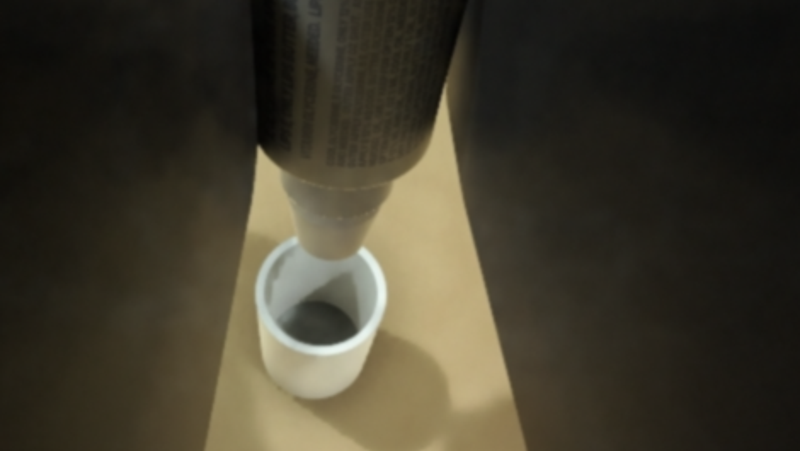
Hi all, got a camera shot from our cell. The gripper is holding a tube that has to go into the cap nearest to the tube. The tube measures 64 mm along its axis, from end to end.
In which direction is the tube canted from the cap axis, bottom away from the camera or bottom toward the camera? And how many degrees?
12° toward
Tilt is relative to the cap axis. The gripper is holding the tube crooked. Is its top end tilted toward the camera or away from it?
away
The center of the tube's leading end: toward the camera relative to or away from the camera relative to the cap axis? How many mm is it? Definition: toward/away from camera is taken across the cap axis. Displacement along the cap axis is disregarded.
2 mm toward
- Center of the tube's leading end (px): x=330, y=236
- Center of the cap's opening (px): x=321, y=290
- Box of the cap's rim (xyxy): [265, 240, 376, 345]
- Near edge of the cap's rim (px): x=313, y=345
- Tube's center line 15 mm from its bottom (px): x=343, y=129
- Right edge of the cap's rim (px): x=377, y=299
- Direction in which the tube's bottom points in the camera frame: [-0.09, 0.73, 0.67]
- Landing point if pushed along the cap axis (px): x=320, y=303
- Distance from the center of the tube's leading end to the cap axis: 2 mm
